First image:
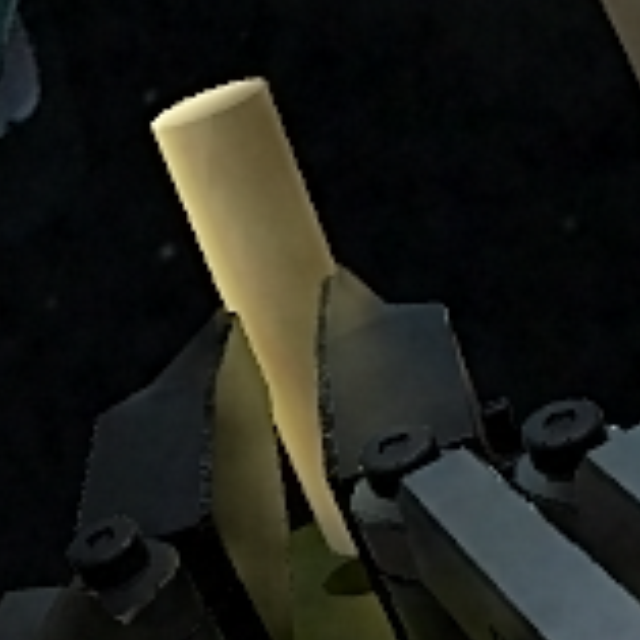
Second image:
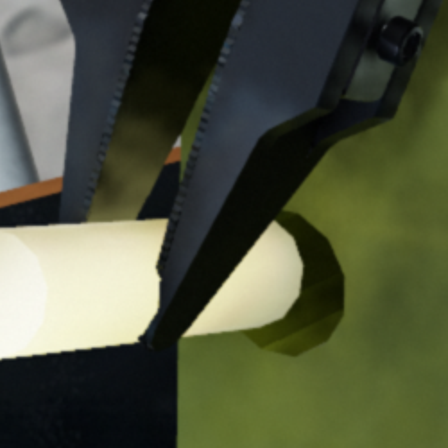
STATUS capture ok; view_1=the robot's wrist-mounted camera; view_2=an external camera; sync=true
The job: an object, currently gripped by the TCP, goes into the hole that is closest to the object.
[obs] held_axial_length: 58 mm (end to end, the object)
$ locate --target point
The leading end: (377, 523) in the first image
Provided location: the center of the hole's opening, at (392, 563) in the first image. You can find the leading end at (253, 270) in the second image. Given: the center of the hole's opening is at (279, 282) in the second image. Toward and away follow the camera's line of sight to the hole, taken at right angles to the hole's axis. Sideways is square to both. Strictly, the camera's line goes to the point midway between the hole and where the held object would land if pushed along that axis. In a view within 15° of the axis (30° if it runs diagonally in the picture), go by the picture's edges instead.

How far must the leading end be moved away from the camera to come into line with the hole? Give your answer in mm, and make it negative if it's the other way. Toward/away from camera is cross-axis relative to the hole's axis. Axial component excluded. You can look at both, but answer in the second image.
2.0
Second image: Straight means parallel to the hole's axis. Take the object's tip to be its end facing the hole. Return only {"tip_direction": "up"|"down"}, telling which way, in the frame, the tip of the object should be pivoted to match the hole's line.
{"tip_direction": "up"}
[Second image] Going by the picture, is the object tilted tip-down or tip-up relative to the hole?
tip-down
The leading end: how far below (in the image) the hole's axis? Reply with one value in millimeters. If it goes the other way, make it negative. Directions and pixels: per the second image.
-2.6
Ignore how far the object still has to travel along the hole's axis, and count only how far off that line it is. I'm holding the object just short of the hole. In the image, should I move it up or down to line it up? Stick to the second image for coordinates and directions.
down
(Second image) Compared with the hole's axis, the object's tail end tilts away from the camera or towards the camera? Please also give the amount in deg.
9° towards
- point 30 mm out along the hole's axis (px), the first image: (312, 351)
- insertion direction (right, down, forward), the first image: [0.33, 0.94, 0.11]
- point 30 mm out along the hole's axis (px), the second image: (142, 345)
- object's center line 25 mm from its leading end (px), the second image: (149, 280)
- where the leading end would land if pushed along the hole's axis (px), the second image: (282, 257)
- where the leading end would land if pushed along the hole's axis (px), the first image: (395, 570)
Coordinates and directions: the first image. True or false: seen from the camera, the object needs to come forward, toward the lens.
False
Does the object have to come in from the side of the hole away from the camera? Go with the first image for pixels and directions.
No
